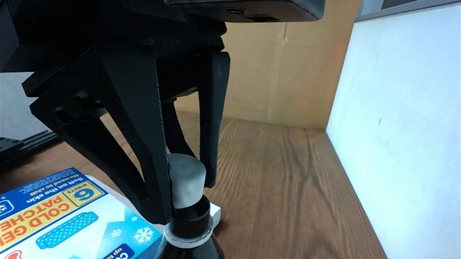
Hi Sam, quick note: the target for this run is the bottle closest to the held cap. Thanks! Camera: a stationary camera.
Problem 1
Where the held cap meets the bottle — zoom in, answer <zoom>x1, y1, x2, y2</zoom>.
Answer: <zoom>110, 129, 240, 259</zoom>
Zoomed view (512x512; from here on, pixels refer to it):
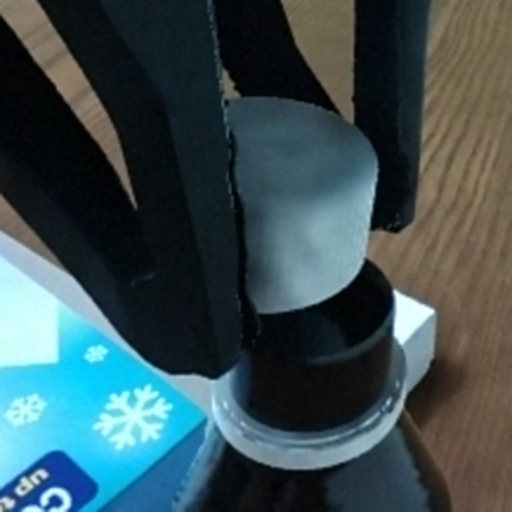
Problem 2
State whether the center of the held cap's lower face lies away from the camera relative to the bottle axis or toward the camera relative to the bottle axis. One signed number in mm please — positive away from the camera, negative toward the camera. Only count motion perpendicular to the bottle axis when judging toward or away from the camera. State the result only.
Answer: -1.4
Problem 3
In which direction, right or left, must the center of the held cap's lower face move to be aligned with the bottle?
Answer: right
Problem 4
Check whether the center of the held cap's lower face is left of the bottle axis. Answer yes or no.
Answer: yes
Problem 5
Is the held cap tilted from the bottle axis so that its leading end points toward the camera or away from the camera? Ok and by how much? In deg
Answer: toward, 1°
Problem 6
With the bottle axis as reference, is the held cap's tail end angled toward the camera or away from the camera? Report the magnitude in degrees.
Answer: away, 1°
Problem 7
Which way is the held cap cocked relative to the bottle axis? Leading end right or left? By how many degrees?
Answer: left, 6°
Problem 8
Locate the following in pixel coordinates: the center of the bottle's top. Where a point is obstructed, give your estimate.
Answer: (312, 296)
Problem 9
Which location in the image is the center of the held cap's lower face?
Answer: (258, 240)
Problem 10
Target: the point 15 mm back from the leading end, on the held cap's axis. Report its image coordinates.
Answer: (269, 148)
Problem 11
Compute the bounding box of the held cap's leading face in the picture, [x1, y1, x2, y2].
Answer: [144, 180, 364, 314]
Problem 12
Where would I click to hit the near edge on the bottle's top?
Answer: (314, 359)
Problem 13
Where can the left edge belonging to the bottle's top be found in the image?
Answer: (224, 301)
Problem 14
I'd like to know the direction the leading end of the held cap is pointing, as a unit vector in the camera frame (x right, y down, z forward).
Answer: [-0.19, 0.92, 0.35]
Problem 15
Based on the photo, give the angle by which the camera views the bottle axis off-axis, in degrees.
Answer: 49°
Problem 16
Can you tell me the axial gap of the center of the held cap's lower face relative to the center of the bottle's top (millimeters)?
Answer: 11.9 mm
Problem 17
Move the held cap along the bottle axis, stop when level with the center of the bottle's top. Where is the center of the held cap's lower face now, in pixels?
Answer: (258, 306)
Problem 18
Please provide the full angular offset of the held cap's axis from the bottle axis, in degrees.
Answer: 6°
